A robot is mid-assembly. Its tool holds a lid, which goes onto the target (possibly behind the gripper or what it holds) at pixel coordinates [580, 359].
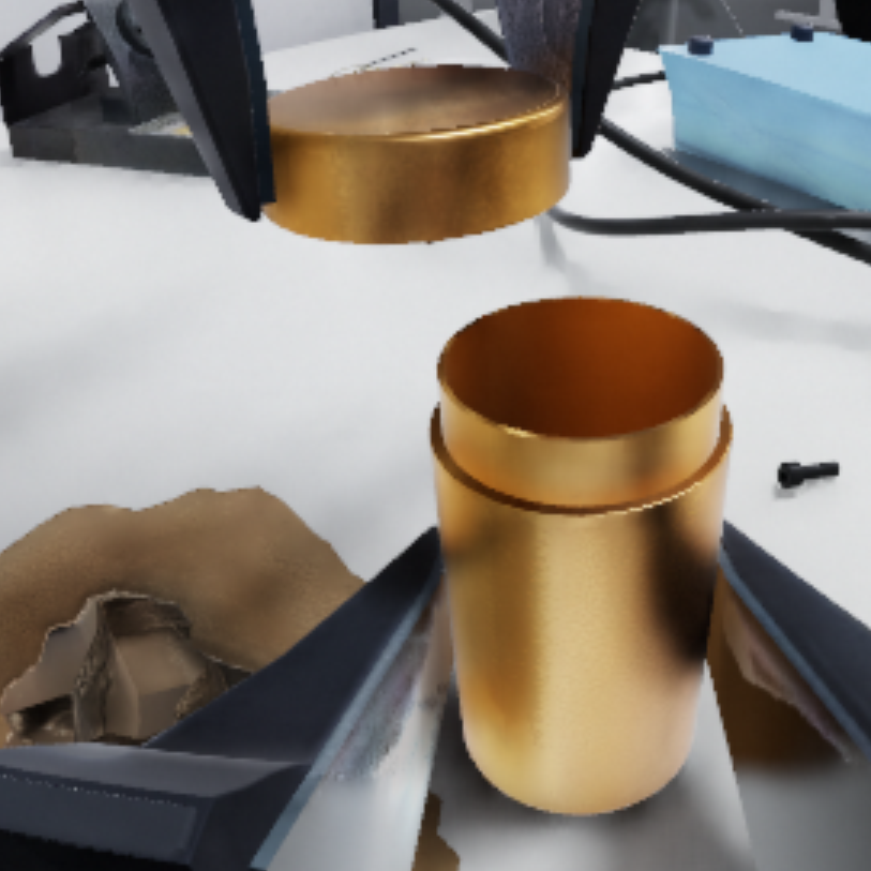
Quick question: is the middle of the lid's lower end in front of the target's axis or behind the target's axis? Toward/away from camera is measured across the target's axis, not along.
Behind

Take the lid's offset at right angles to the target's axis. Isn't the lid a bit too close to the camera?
No

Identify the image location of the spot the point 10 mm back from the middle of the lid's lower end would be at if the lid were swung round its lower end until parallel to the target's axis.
(409, 97)

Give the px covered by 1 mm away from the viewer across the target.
4.8

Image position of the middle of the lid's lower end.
(415, 187)

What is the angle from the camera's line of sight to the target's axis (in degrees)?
60°

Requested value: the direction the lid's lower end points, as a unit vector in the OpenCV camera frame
[0.02, 0.89, 0.46]

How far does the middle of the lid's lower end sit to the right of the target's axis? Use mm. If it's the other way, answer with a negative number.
-16.7

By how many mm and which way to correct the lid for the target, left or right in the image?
16.7 mm right

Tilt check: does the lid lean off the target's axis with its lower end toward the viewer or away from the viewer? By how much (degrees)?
Toward, 1°
